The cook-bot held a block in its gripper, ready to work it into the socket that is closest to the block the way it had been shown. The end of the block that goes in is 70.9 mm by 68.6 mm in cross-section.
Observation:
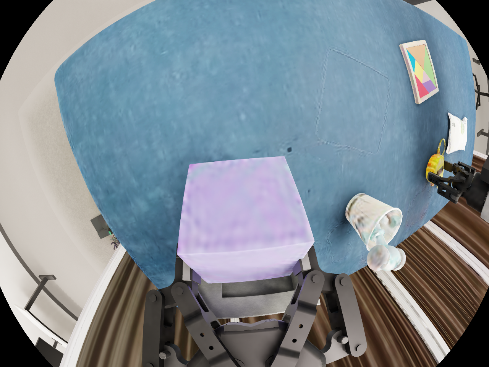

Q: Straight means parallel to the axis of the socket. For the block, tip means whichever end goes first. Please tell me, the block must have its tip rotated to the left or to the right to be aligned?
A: To the left.
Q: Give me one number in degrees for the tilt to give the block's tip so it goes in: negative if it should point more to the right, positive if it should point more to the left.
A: +7°
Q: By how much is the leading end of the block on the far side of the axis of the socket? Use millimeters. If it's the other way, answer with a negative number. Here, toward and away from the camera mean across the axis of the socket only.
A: 5
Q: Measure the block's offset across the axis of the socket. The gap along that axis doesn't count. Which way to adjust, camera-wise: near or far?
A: Near.
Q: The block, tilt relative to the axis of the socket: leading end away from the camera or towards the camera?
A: away
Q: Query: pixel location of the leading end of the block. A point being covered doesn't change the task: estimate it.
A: [245, 245]
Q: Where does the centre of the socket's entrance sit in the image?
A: [258, 259]
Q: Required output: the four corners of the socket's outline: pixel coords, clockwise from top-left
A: [219, 228], [287, 225], [300, 289], [221, 297]
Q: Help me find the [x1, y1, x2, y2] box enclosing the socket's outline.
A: [219, 225, 300, 297]
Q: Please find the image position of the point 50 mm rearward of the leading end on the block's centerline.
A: [242, 217]
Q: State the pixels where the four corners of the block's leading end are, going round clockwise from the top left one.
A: [208, 217], [276, 210], [290, 275], [207, 283]
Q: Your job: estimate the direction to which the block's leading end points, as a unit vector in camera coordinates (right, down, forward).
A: [0.05, 0.67, 0.74]
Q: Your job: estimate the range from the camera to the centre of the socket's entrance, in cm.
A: 18.0 cm
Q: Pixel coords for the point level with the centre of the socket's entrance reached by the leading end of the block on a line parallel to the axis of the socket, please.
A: [244, 250]
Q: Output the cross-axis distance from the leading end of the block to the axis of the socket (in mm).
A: 17 mm
